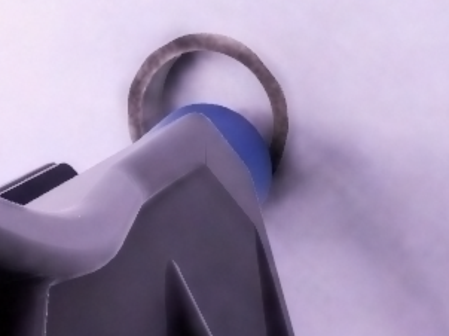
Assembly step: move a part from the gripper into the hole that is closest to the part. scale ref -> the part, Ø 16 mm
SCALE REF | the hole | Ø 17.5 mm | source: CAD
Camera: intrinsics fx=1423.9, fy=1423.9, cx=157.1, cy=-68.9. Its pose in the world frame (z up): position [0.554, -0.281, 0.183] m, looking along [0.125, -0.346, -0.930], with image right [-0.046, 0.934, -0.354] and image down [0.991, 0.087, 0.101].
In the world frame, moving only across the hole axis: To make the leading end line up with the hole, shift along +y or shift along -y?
-y
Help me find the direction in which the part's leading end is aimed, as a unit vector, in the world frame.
[-0.02, -0.06, -1.00]
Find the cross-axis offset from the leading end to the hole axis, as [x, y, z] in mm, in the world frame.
[-5.0, -1.7, 0.0]
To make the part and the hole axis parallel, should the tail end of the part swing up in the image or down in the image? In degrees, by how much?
1° up
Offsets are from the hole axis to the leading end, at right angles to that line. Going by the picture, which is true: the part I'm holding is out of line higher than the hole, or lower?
lower
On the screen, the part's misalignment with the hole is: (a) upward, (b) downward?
(b) downward
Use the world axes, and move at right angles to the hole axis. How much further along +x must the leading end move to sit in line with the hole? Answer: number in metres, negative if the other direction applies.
-0.0050
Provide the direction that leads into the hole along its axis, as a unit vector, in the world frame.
[0.00, 0.00, -1.00]
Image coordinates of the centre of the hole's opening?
[205, 119]
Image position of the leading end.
[209, 165]
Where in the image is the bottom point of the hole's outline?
[205, 188]
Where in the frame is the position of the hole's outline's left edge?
[140, 113]
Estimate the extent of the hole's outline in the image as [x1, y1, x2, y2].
[141, 50, 273, 188]
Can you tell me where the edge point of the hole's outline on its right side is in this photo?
[274, 125]
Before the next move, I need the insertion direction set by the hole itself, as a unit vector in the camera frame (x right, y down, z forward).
[0.35, -0.10, 0.93]
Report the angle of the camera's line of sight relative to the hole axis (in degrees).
23
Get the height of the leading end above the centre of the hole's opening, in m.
0.0029
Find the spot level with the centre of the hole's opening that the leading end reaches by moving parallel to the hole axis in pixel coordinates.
[217, 159]
